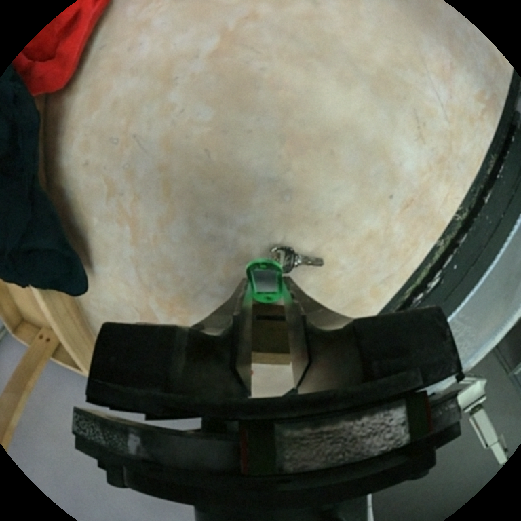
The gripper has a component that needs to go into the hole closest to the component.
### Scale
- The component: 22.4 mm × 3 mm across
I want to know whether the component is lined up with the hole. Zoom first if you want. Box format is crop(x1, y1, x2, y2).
crop(210, 240, 320, 350)
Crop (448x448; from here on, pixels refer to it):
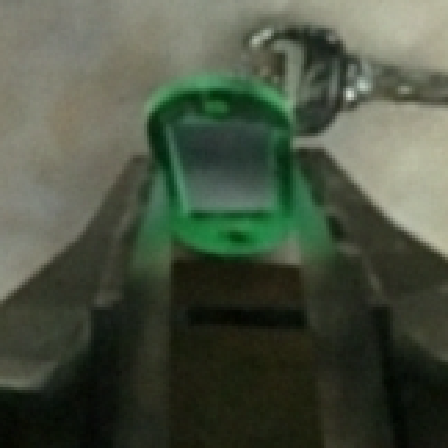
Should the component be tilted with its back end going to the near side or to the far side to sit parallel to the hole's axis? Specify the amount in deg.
1° to the far side
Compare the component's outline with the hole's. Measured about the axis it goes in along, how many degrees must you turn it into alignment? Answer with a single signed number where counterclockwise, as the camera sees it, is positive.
-2 degrees
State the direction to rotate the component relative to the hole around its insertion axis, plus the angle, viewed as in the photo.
clockwise, 2°
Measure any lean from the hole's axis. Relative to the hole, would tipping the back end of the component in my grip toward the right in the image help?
Yes
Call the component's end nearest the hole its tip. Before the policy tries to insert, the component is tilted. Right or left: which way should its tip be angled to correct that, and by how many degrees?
Left, 2 degrees
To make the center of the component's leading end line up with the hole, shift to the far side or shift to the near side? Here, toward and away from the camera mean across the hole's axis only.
near side
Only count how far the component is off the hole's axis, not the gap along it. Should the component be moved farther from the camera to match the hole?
No
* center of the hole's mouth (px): (246, 317)
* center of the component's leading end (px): (236, 248)
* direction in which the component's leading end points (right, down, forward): [0.10, 0.63, 0.77]
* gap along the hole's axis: 11.7 mm
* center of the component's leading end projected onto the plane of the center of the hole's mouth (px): (238, 277)
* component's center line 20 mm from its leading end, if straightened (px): (231, 190)
